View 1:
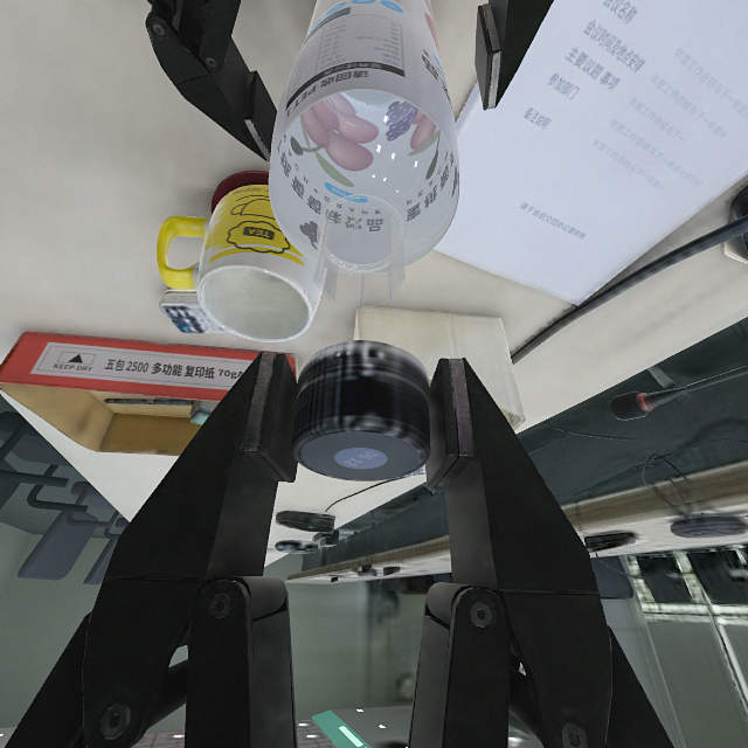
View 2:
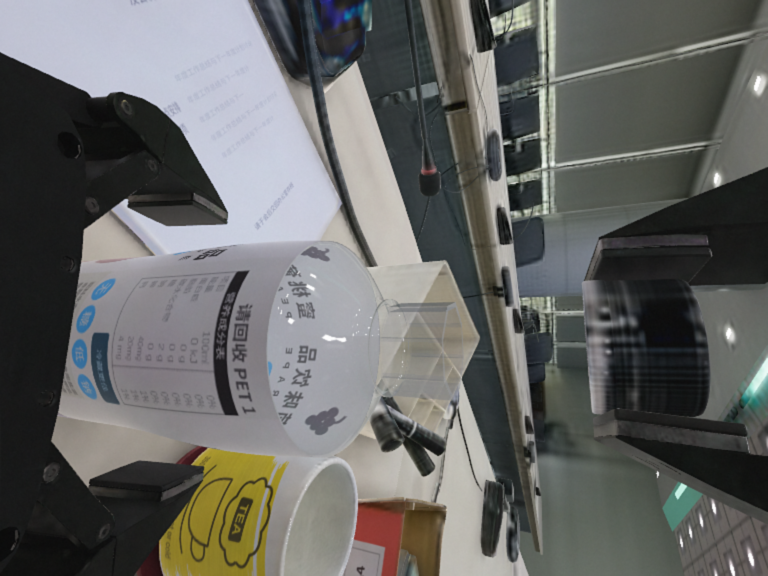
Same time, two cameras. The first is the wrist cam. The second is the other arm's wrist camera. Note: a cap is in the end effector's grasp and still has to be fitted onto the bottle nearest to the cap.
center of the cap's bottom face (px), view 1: (363, 381)
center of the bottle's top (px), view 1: (358, 279)
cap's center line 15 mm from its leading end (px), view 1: (361, 436)
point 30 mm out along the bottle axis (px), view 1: (353, 368)
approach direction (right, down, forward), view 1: [0.02, -0.85, 0.52]
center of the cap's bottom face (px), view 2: (586, 345)
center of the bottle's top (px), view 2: (454, 349)
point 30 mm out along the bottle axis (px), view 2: (579, 352)
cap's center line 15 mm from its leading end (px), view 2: (661, 346)
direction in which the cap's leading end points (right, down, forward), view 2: [-0.89, 0.07, 0.46]
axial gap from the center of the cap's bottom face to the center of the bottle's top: 32.0 mm
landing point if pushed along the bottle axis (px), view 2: (456, 343)
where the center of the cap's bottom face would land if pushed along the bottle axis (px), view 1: (367, 287)

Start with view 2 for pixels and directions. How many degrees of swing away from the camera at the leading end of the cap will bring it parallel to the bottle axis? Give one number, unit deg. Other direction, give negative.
-5

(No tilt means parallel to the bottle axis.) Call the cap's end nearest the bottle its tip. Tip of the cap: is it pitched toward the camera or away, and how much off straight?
Away, 5°

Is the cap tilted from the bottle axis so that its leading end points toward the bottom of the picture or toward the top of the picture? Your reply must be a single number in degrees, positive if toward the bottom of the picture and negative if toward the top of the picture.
1

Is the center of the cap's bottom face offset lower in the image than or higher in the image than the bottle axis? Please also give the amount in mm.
1.6 mm higher

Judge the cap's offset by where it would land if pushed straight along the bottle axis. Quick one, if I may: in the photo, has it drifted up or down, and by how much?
Up, 1.6 mm

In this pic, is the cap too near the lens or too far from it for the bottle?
Too far
